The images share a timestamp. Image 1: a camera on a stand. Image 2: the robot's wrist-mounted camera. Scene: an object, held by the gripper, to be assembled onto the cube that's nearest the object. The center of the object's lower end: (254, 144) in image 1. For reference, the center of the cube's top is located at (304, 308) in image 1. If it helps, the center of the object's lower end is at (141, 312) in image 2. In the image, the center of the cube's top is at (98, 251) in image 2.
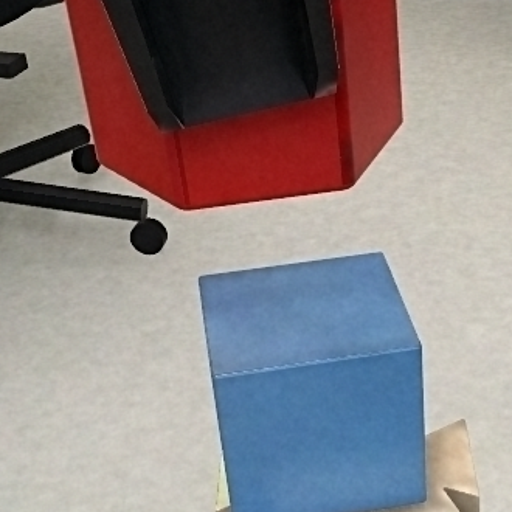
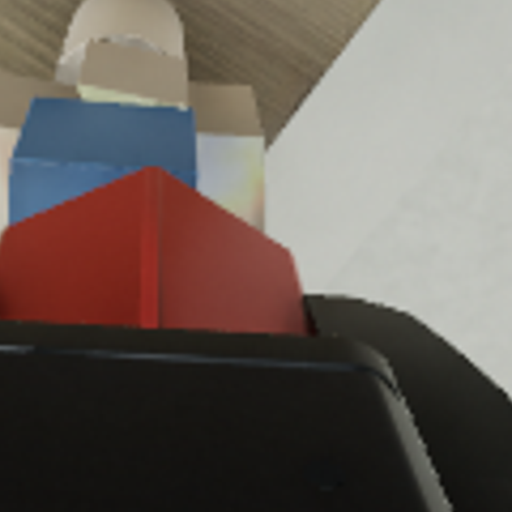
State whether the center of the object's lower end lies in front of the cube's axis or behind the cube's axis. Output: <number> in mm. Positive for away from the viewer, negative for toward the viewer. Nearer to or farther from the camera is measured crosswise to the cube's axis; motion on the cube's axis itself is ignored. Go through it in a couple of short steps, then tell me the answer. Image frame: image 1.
Image 1: leading end at (254, 144), cube at (304, 308)
Image 2: leading end at (141, 312), cube at (98, 251)
Let g be the gap along the axis, d the offset away from image 1's camera, and s the offset to the right in image 1
s ≈ -4.8 mm
In image 1 it looks 24.5 mm out along the axis: 0.86 g + 0.51 d + 0.01 s = 24.5
In image 2 it looks 6.9 mm across the axis (right is positive): 1.0 d - 0.02 s = 6.9
Solving: g = 24.5 mm, d = 6.8 mm
Final answer: +6.8
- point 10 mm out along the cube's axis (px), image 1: (298, 250)
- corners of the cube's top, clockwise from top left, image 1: (195, 274), (383, 249), (424, 345), (209, 377)
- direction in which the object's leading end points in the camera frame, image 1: [0.05, 0.85, 0.53]
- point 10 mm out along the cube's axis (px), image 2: (94, 282)
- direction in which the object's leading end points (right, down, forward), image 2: [0.01, -0.39, 0.92]
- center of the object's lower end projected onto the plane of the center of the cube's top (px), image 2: (144, 231)
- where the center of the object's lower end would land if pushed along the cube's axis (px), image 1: (270, 289)
